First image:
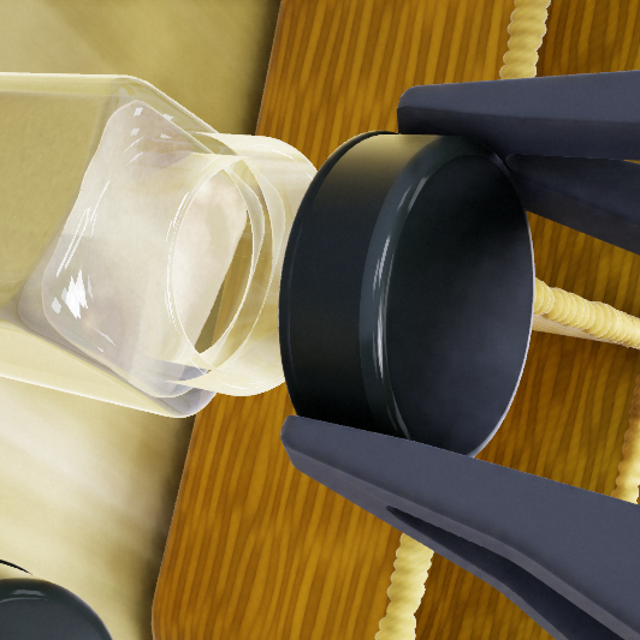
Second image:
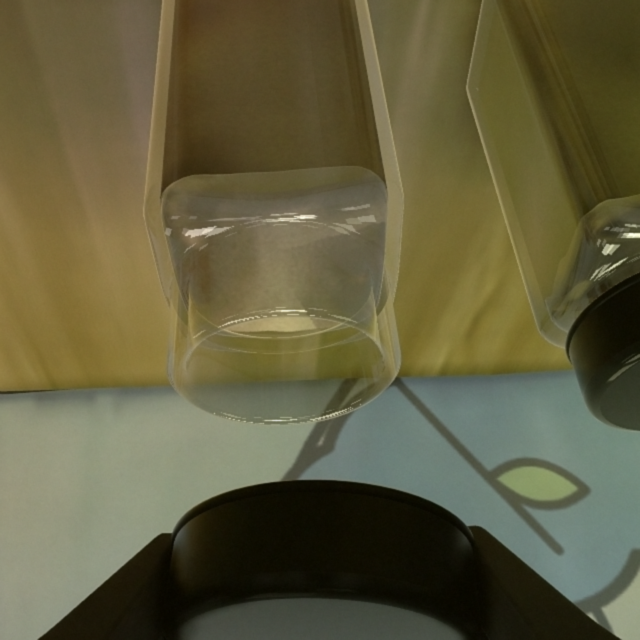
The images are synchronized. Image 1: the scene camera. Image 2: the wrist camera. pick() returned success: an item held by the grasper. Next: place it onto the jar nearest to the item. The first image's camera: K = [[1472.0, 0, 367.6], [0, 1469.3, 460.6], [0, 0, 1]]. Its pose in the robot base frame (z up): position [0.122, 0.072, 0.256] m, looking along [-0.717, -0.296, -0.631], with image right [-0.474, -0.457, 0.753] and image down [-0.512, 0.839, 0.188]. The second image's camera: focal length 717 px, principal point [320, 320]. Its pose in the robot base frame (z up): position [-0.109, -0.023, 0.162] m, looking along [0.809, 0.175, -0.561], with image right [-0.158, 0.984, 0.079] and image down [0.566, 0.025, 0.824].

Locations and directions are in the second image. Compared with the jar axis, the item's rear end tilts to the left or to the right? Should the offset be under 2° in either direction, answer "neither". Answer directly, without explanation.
left

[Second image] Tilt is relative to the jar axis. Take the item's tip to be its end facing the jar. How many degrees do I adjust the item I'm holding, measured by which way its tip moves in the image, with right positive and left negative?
-6°

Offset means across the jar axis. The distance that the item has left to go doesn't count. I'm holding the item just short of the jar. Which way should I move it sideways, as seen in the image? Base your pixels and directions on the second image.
Left.

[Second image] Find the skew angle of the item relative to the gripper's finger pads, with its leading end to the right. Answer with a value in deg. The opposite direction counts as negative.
3

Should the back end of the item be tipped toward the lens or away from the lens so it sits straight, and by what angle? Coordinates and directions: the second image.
Away from the lens, 7°

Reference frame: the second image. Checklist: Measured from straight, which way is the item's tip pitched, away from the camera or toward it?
The tip is pitched 7° away from the camera.

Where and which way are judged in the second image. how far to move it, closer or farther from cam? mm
closer, 4 mm

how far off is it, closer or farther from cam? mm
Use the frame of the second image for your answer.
farther, 4 mm
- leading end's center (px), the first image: [373, 301]
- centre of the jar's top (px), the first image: [259, 269]
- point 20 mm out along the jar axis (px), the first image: [363, 285]
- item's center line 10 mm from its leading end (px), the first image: [440, 306]
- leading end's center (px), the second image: [323, 550]
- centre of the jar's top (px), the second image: [286, 377]
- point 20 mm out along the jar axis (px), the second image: [293, 496]
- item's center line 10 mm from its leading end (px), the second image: [321, 621]
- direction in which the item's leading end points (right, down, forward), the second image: [0.03, -0.76, 0.65]
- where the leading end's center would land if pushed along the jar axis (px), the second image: [310, 388]
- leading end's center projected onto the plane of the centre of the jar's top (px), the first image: [231, 278]

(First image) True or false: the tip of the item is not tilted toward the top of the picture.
True

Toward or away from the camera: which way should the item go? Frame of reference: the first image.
Away from the camera

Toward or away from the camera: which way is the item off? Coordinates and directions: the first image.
Toward the camera

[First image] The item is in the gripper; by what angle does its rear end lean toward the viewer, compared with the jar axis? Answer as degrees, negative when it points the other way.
-8

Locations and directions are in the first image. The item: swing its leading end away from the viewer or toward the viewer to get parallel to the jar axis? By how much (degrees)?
8° away
